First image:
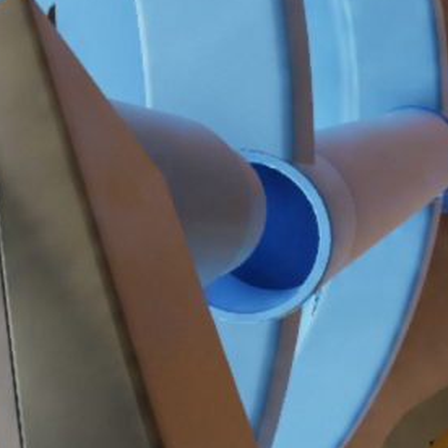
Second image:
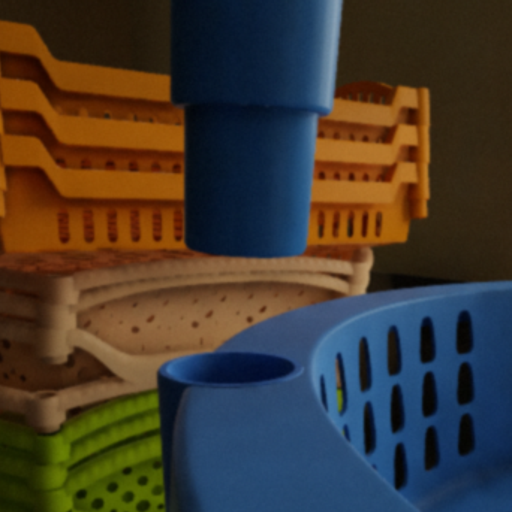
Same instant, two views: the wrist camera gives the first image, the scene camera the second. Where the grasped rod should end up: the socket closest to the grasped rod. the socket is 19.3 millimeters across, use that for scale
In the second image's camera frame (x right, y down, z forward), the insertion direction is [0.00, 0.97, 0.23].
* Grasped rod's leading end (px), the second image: (245, 248)
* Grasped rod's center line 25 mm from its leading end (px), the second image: (254, 52)
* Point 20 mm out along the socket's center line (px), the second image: (229, 236)
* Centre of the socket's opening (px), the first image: (242, 236)
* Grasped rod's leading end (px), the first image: (196, 209)
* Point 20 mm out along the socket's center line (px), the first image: (214, 249)
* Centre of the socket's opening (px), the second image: (231, 366)
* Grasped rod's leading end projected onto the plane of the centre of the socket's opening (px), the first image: (223, 199)
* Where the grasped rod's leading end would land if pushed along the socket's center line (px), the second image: (246, 374)
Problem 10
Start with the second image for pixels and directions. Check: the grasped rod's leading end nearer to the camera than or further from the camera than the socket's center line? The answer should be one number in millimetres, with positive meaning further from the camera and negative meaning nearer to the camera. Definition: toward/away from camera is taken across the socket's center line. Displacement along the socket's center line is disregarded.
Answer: -5
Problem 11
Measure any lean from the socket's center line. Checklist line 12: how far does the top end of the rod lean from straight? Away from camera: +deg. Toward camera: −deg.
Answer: -5°
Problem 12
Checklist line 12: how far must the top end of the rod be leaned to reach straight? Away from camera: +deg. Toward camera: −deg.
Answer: 5°
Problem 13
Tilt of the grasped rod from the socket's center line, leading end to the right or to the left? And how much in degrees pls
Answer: Left, 3°
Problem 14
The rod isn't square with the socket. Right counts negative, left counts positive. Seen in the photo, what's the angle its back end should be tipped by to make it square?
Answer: 3°
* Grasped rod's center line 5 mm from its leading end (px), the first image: (186, 208)
